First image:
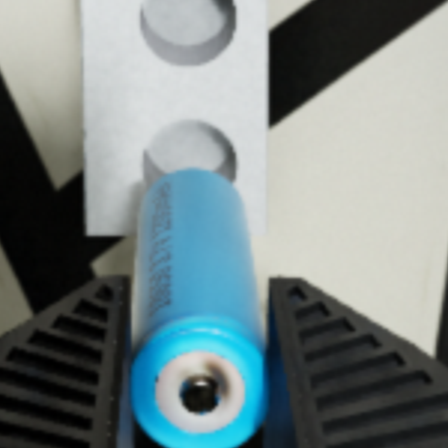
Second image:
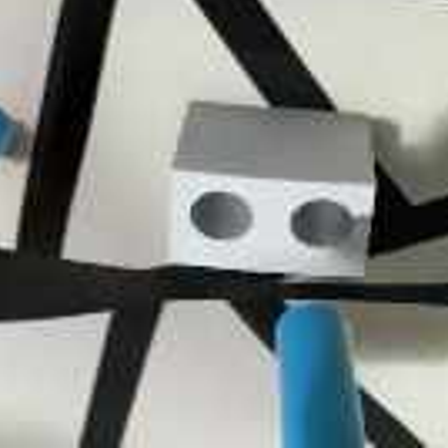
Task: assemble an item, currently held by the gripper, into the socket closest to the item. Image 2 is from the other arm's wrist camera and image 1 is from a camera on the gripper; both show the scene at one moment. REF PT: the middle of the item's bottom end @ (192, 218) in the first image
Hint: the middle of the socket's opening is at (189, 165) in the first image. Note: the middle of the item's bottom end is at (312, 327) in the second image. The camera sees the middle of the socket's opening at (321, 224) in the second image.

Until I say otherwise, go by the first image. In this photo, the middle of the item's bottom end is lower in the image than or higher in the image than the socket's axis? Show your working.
Leading end at (192, 218), socket at (189, 165)
Gap along the axis ≈ 48.6 mm
Pushed straight in, it lands at (188, 152)
Its miss has a component of 13.4 px up in the image
Scale that way ≈ 4.79 px/mm
Offset = 13.4 / 4.79 = 2.8 mm
Final answer: higher
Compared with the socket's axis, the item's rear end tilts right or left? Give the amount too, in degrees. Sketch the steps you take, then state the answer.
Leading end at (192, 218)
50 mm back along its center line: (197, 338)
If it were straight, that would be at (197, 317)
The difference has a component of 0.1 px right
At about 7.34 px/mm, that's 0.1 / 7.34 = 0.0 mm
Its rear end leans asin(0.0 / 50) = 0° that way
Final answer: 0°
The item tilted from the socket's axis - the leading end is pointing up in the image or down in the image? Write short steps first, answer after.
Leading end at (192, 218)
50 mm back along its center line: (197, 338)
If it were straight, that would be at (197, 317)
The difference has a component of 20.8 px down in the image
At about 6.92 px/mm, that's 20.8 / 6.92 = 3.0 mm
Its rear end leans asin(3.0 / 50) = 3° that way, so its leading end points up in the image
Final answer: up
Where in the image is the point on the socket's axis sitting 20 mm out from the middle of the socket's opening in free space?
(190, 191)
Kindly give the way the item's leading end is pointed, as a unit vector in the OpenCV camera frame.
[0.09, -0.27, 0.96]
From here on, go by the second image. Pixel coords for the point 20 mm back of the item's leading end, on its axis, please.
(317, 379)
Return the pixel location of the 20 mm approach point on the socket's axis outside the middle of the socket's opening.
(322, 263)
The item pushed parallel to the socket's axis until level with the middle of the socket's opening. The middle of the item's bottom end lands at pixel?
(312, 223)
